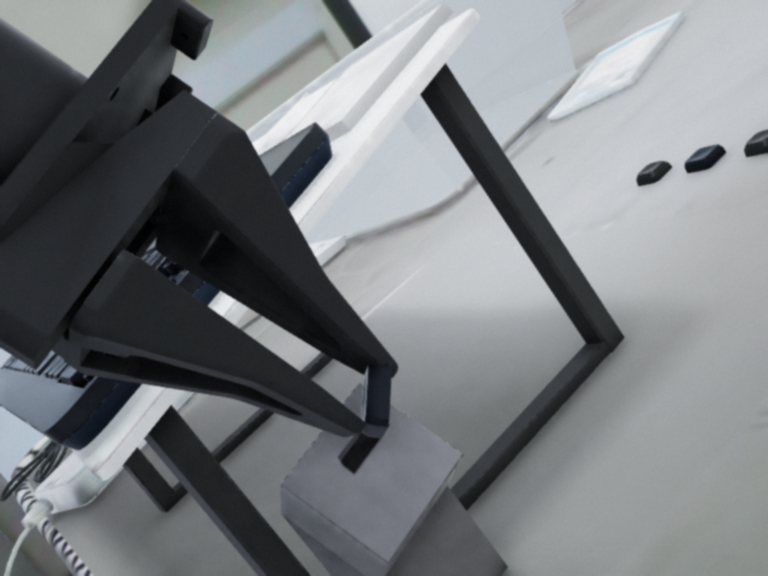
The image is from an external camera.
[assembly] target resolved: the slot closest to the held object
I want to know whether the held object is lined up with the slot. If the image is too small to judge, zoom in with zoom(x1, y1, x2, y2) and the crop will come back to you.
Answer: zoom(290, 380, 440, 530)
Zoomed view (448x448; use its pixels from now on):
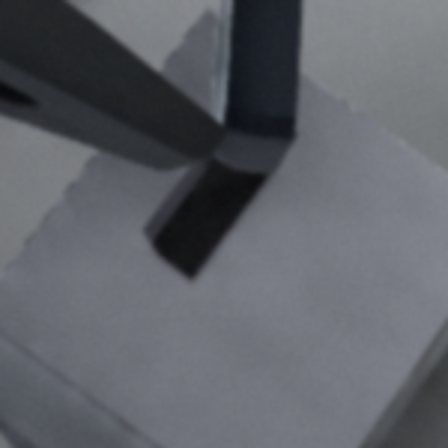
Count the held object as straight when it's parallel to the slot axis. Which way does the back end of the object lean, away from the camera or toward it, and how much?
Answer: Toward the camera, 6 degrees.
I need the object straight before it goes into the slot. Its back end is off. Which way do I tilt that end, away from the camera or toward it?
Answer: Away from the camera.
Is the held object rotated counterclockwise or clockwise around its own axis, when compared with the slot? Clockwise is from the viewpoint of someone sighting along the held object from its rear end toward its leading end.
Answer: counterclockwise
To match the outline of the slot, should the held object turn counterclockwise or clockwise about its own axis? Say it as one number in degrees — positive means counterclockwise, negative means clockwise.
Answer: -32
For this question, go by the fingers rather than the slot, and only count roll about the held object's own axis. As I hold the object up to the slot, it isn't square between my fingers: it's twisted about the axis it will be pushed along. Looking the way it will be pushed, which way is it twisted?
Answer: Counterclockwise
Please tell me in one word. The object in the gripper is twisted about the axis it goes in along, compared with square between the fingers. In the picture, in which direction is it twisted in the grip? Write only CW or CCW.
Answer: CCW
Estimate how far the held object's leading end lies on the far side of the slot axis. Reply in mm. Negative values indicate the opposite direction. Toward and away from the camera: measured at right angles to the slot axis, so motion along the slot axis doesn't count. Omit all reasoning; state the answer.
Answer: 1.8
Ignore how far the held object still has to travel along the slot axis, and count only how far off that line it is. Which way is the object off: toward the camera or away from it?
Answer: Away from the camera, 1.8 mm.
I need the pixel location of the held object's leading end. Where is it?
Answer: (244, 80)
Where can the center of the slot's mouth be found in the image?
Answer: (218, 186)
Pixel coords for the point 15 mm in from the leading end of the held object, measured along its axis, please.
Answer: (261, 42)
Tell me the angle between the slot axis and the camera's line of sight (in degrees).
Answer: 18°
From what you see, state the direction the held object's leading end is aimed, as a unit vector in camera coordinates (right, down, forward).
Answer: [-0.11, 0.34, 0.93]
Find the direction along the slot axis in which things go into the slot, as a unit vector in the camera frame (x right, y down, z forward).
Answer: [-0.08, 0.44, 0.89]
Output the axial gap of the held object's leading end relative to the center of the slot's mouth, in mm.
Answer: 26.9 mm
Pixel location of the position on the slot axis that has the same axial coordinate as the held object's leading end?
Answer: (237, 98)
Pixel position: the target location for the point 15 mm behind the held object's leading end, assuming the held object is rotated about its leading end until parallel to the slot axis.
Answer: (257, 23)
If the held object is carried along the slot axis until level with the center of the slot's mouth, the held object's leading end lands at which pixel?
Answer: (225, 170)
